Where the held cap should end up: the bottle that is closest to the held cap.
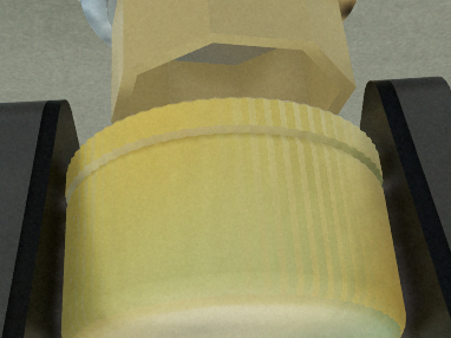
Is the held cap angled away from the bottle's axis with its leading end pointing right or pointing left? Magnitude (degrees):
1° right
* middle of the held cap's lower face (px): [222, 178]
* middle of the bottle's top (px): [231, 105]
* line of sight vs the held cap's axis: 64°
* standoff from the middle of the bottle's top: 7.2 mm
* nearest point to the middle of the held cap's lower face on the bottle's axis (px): [237, 168]
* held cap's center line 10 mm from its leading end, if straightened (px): [230, 276]
